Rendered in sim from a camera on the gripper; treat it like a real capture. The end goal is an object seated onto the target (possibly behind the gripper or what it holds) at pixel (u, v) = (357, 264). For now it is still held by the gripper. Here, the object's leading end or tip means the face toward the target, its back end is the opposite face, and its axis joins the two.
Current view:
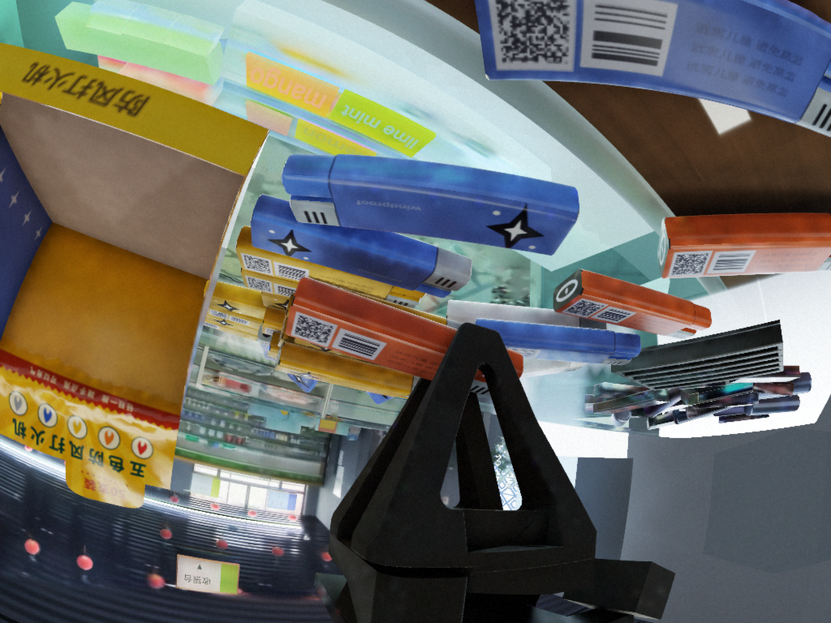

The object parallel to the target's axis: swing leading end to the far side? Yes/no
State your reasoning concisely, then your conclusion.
Leading end at (410, 329)
10 mm back along its center line: (405, 354)
If it were straight, that would be at (406, 357)
The difference has a component of 1.7 px to the near side
At about 0.7 px/mm, that's 1.7 / 0.7 = 2.4 mm
Its back end leans asin(2.4 / 10) = 14° that way, so its leading end points to the far side
Answer: no
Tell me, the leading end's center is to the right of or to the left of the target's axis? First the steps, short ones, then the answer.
Leading end at (410, 329), target at (357, 264)
Gap along the axis ≈ 21.0 mm
Pushed straight on, it lands at (418, 276)
Its miss has a component of 62.6 px right
Scale that way ≈ 2.7 px/mm
Offset = 62.6 / 2.7 = 23.2 mm
Answer: right
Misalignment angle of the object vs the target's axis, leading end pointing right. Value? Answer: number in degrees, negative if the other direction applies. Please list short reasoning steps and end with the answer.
Leading end at (410, 329)
10 mm back along its center line: (405, 354)
If it were straight, that would be at (406, 357)
The difference has a component of 1.1 px left
At about 2.92 px/mm, that's 1.1 / 2.92 = 0.4 mm
Its back end leans asin(0.4 / 10) = 2° that way, so its leading end points right
Answer: 2
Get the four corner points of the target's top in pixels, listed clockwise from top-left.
(249, 218), (470, 284), (443, 302), (250, 248)
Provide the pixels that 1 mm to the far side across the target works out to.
1.2
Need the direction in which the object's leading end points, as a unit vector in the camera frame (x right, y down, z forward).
[0.14, -0.82, 0.55]
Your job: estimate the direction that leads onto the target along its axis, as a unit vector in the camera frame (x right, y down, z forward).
[0.14, -0.93, 0.34]
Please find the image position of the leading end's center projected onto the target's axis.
(345, 317)
